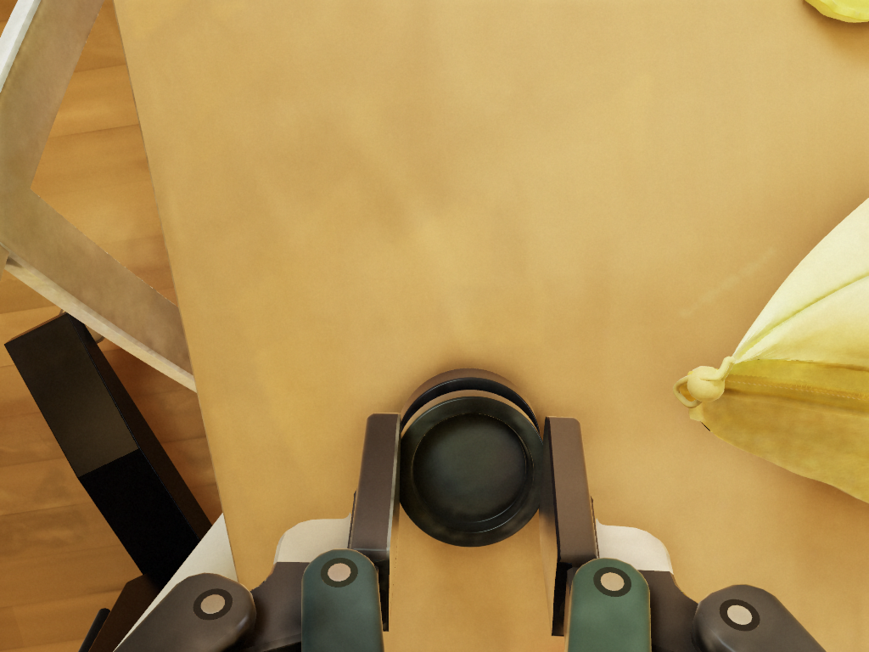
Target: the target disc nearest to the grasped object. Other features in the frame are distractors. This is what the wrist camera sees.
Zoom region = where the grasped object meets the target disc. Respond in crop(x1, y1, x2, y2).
crop(330, 340, 580, 590)
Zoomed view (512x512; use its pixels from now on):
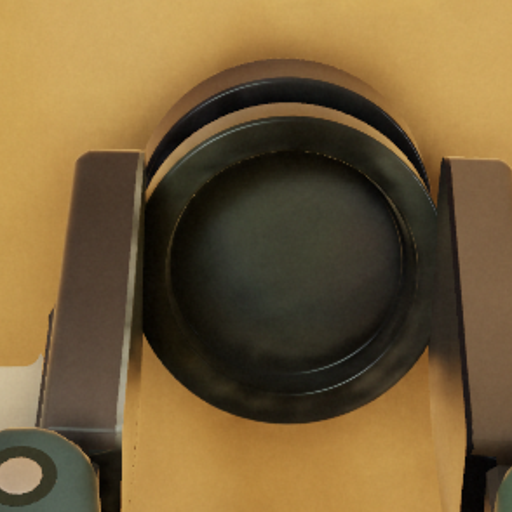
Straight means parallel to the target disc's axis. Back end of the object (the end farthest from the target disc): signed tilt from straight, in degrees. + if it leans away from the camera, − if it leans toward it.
-8°
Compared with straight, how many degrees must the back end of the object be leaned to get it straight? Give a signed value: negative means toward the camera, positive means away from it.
+8°
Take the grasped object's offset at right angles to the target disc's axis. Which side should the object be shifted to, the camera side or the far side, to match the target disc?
The camera side, 0.8 mm.
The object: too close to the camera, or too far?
Too far
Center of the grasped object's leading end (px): [286, 252]
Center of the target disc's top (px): [285, 220]
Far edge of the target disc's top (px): [305, 354]
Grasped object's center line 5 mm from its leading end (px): [288, 266]
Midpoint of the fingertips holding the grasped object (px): [290, 229]
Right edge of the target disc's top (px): [434, 197]
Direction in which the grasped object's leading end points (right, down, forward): [-0.02, -0.13, 0.99]
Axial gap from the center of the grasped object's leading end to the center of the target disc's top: 6.4 mm
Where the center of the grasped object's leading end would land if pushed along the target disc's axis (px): [282, 227]
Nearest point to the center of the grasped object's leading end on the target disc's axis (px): [288, 244]
